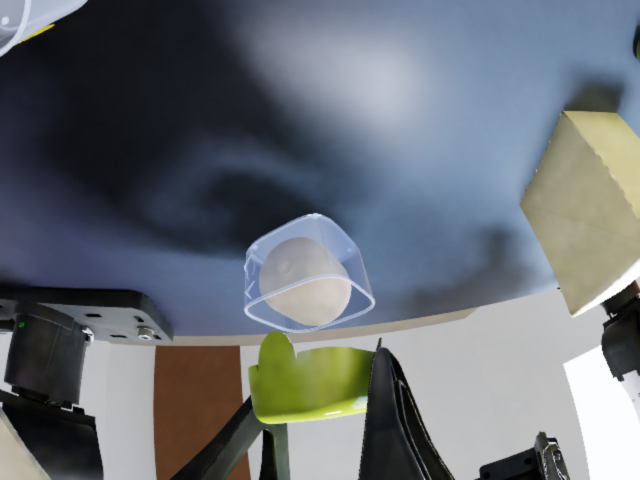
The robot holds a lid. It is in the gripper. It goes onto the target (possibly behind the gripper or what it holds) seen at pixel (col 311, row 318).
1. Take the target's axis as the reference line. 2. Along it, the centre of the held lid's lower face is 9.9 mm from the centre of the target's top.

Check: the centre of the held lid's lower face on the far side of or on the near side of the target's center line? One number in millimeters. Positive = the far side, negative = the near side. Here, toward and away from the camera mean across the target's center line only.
-0.1
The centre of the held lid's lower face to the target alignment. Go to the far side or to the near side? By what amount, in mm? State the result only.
0.1 mm to the far side
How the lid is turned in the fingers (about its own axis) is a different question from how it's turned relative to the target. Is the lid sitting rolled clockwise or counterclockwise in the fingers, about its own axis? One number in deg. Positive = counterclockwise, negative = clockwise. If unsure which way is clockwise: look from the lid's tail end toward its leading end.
6.5
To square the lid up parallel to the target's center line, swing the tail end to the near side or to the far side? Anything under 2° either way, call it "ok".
ok
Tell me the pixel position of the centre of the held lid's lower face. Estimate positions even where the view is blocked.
(314, 341)
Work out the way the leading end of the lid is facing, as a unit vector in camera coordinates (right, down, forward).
[-0.14, -0.81, 0.58]
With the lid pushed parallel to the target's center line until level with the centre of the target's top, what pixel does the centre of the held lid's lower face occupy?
(311, 318)
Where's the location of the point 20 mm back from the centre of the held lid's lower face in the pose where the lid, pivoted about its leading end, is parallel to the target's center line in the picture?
(321, 391)
